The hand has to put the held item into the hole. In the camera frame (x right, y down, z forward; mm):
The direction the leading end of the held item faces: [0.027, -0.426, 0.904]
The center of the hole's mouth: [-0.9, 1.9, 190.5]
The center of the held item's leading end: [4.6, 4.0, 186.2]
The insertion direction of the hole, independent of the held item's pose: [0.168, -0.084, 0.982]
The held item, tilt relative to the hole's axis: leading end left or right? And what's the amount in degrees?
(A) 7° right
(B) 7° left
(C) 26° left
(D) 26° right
B
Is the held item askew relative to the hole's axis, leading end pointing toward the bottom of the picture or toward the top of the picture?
up
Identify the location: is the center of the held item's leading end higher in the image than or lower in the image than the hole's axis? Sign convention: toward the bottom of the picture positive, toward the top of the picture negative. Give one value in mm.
1.8
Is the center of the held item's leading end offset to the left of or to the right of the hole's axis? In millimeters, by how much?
6.2 mm right
